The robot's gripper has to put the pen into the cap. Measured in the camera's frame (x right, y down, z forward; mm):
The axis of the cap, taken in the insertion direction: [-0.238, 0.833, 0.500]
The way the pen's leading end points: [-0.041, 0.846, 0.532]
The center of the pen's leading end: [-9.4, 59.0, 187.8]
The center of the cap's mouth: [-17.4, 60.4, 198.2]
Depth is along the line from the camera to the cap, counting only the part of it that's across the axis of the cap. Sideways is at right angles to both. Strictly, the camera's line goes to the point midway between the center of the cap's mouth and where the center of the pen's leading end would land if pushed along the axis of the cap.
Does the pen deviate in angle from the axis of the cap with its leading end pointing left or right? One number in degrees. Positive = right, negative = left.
11

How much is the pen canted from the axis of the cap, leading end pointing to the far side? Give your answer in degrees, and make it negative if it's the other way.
3

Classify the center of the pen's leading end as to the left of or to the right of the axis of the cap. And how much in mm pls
right, 7 mm

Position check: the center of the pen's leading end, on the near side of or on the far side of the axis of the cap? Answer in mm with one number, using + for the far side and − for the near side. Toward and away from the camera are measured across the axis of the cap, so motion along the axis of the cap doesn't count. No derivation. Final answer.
-7
